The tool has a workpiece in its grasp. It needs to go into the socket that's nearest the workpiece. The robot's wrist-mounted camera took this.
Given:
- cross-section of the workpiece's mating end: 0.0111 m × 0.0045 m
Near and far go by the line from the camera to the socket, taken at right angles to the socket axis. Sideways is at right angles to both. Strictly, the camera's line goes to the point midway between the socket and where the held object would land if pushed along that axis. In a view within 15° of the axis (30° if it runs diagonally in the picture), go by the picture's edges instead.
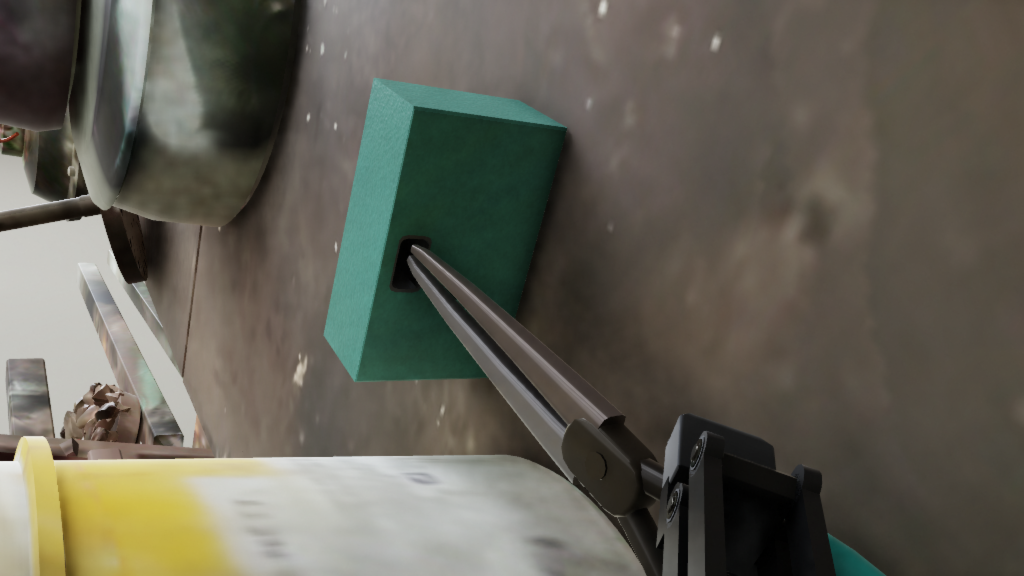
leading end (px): (412,253)
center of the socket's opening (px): (410,264)
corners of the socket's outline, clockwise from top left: (401,238), (430,239), (418,289), (390,288)
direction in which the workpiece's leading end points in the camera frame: [-0.56, -0.54, 0.62]
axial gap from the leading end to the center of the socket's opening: 4.7 mm
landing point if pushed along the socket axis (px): (405,246)
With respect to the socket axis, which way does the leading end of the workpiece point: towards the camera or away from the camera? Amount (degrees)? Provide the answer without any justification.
12° towards
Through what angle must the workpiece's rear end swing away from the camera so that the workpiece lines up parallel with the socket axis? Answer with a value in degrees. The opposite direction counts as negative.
-12
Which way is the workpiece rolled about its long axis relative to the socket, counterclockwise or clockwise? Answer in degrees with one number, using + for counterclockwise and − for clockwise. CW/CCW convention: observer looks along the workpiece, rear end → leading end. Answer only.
-2
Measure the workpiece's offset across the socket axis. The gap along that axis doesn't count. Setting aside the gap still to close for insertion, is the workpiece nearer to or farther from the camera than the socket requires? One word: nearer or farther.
nearer
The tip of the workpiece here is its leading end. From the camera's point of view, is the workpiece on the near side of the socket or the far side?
The near side.
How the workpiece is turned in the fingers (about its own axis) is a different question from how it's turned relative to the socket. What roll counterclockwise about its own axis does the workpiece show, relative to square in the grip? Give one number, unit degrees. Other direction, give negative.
-5
